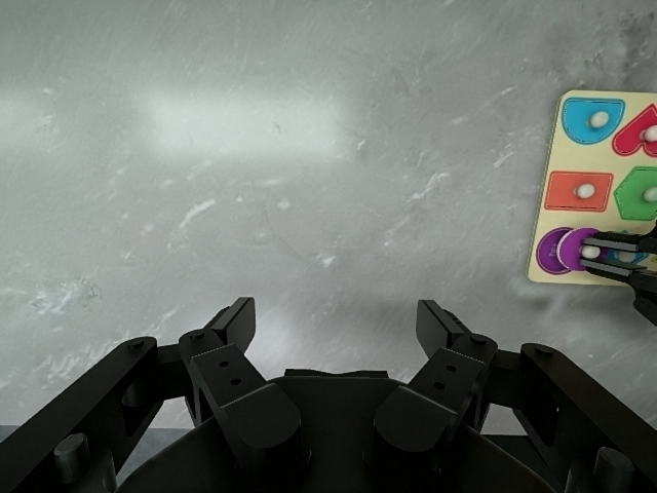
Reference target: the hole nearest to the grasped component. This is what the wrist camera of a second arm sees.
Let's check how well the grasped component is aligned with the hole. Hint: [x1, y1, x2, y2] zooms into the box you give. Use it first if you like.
[520, 200, 630, 310]
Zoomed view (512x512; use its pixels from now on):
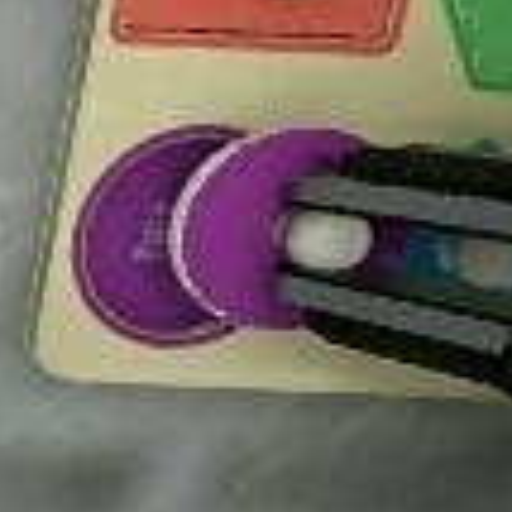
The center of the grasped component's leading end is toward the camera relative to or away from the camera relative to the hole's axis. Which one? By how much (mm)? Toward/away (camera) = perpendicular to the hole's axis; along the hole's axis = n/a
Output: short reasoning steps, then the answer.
Leading end at (282, 227), hole at (188, 238)
Gap along the axis ≈ 10.1 mm
Pushed straight in, it lands at (240, 217)
Its miss has a component of 40.4 px away from the camera
Scale that way ≈ 4.58 px/mm
Offset = 40.4 / 4.58 = 8.8 mm
So: Away, 8.8 mm
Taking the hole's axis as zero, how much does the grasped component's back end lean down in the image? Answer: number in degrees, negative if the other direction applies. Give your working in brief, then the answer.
Leading end at (282, 227)
10 mm back along its center line: (322, 237)
If it were straight, that would be at (328, 237)
The difference has a component of 1.5 px down in the image
At about 5.25 px/mm, that's 1.5 / 5.25 = 0.3 mm
Its back end leans asin(0.3 / 10) = 2° that way, so its leading end points up in the image
So: 2
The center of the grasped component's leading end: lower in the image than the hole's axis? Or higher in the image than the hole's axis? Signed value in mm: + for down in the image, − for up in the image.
-6.7
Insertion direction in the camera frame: [0.02, -0.19, 0.98]
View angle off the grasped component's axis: 38°
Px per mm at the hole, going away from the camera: 4.6
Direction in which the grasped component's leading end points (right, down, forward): [0.12, -0.19, 0.97]
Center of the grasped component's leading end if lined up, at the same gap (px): (229, 248)
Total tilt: 6°
